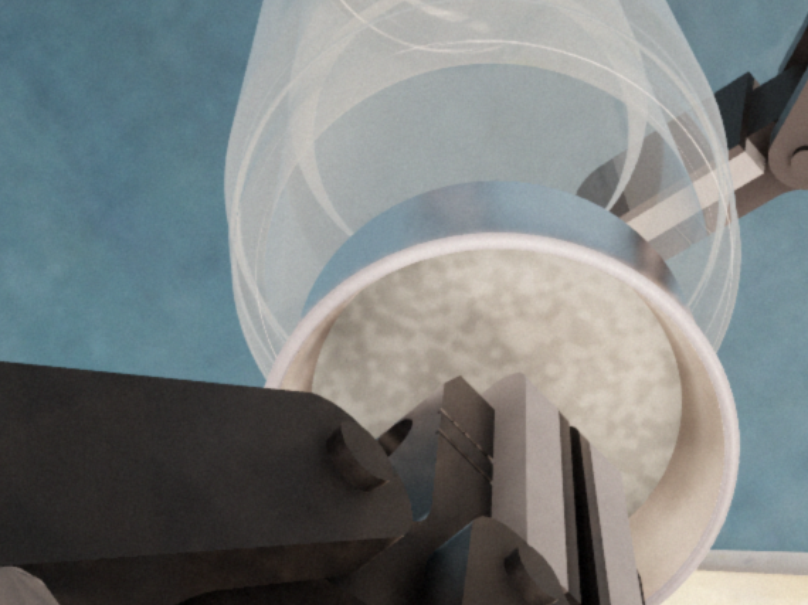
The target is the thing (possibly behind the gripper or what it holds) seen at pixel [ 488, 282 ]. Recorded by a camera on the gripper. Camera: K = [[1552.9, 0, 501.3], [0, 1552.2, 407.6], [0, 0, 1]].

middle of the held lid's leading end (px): [496, 374]
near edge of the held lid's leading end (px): [470, 181]
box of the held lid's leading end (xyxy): [293, 179, 698, 546]
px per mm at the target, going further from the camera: 7.5
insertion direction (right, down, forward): [-0.07, -0.51, 0.86]
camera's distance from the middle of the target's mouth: 18.8 cm
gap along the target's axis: 10.3 mm
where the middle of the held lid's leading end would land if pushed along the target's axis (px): [490, 333]
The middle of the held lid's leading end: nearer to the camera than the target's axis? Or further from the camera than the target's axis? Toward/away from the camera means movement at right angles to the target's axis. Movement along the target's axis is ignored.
further
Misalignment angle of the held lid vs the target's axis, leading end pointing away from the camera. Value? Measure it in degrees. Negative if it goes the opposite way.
4
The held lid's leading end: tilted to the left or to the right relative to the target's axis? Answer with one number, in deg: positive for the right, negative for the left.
3
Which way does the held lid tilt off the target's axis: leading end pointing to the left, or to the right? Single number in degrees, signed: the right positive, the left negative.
3
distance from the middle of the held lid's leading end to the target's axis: 6.9 mm
